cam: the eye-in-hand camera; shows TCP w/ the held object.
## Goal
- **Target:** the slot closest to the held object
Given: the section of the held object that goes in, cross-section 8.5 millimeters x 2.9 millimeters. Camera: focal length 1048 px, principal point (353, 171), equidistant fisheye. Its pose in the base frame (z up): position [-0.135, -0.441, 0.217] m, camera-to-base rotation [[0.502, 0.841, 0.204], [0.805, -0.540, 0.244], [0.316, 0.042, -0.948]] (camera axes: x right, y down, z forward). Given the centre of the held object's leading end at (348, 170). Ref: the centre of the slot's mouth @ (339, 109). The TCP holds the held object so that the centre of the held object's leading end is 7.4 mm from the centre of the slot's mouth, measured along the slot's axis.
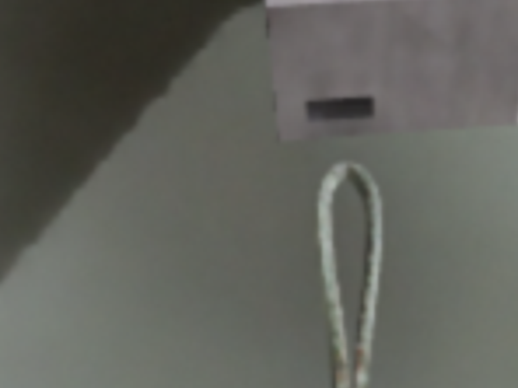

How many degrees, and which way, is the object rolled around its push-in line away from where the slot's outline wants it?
12° clockwise.
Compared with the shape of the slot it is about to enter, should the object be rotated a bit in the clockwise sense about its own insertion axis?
No
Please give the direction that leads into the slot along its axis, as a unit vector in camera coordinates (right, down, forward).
[-0.08, -0.72, 0.69]
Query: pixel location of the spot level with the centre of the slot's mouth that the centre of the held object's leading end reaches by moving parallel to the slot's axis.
(344, 134)
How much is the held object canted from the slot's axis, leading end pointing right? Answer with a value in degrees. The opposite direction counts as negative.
+4
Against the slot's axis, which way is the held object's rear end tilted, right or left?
left
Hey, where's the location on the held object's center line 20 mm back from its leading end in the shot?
(349, 280)
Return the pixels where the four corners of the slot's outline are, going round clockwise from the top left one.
(305, 101), (373, 96), (373, 116), (307, 121)
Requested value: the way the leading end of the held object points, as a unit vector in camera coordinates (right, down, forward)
[-0.01, -0.72, 0.69]
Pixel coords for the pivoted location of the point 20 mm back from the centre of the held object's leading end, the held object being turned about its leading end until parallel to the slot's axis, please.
(360, 280)
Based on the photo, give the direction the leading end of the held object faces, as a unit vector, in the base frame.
[-0.47, 0.55, -0.69]
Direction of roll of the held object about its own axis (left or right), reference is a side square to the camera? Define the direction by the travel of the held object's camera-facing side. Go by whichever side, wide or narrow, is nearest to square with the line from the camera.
right
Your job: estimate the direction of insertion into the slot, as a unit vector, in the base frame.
[-0.51, 0.49, -0.71]
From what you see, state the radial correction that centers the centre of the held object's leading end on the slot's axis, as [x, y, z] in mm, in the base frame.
[-4.0, 0.5, 3.2]
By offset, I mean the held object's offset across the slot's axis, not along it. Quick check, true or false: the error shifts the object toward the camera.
False
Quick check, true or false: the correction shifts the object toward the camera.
True
